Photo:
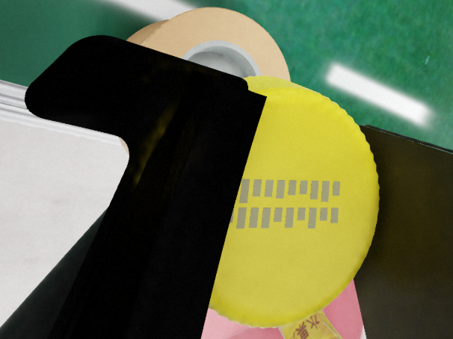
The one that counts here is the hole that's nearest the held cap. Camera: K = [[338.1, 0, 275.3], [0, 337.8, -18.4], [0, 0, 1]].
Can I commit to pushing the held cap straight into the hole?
Not yet. Swing the held cap's rear end 11° toward the top of the picture and 16° to the far side, pivoting on its leading end. Shift the held cap 17 mm toward the top of the picture and 17 mm to the far side. Then guide it straight in.
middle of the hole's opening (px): (219, 90)
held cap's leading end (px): (257, 159)
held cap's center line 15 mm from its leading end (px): (277, 190)
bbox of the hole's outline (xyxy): [174, 46, 258, 139]
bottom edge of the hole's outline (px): (220, 139)
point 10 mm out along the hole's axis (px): (229, 87)
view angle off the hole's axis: 22°
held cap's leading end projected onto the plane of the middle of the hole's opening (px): (173, 146)
